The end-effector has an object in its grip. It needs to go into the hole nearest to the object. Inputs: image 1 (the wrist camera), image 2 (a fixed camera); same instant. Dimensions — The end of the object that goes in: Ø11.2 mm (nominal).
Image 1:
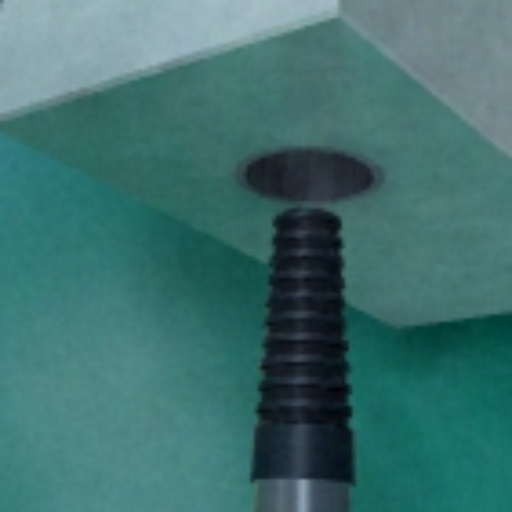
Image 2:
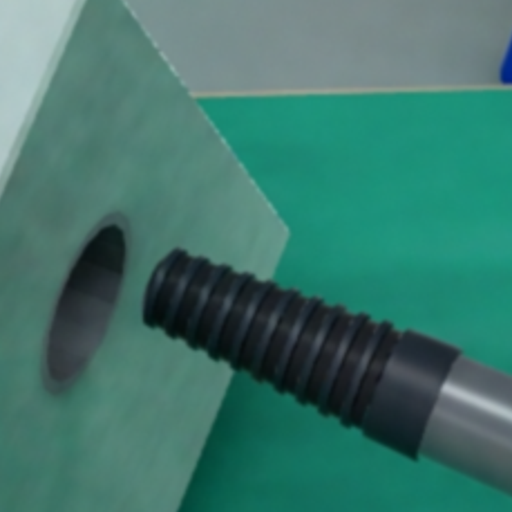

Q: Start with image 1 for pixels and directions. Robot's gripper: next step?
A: Tilt the object's back end 4.0 degrees toward the viewer, pivoting on its leading end. Move the object 6.8 mm away from the viewer. Then guide it straight in.
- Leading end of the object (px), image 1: (307, 213)
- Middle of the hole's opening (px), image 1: (308, 177)
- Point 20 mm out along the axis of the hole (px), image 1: (305, 328)
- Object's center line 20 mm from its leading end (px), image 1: (304, 381)
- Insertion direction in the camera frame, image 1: [0.04, -0.87, 0.49]
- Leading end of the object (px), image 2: (154, 283)
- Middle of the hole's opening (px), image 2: (87, 303)
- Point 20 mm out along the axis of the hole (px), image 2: (263, 370)
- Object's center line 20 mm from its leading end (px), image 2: (336, 361)
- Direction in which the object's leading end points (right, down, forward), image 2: [-0.91, -0.38, 0.18]
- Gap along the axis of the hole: 7.7 mm
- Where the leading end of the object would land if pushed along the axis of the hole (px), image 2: (86, 257)
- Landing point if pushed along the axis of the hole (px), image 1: (308, 156)
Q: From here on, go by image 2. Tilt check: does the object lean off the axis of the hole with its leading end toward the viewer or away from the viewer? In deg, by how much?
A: 3.2 degrees toward
